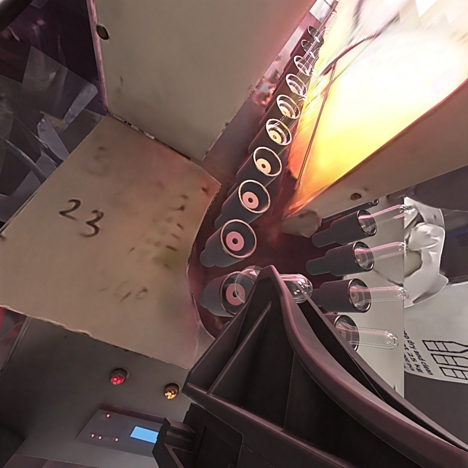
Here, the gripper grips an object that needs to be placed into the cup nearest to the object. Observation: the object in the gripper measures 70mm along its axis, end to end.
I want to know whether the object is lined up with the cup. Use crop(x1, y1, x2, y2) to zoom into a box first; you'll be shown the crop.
crop(190, 220, 350, 380)
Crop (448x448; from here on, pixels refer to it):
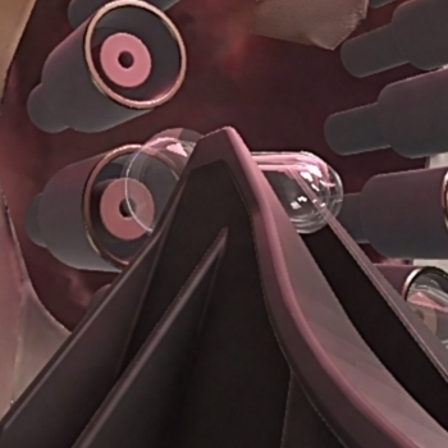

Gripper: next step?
Tilt the object's rear end 6° up in the image, pivoting on its leading end. Shift the object 0.52 cm down in the image. Then push it straight in.
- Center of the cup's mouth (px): (140, 206)
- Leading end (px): (158, 186)
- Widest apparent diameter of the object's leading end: 89 px
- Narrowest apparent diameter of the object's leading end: 76 px
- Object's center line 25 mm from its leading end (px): (204, 187)
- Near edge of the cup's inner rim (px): (90, 215)
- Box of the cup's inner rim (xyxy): [90, 153, 186, 264]
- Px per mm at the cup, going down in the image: 3.3
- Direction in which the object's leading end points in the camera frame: [-0.42, 0.20, 0.89]
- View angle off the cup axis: 27°
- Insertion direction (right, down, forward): [-0.42, 0.30, 0.85]
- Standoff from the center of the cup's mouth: 1.66 cm
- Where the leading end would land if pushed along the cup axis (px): (133, 190)
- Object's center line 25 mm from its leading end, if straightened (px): (205, 177)
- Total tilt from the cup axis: 6°
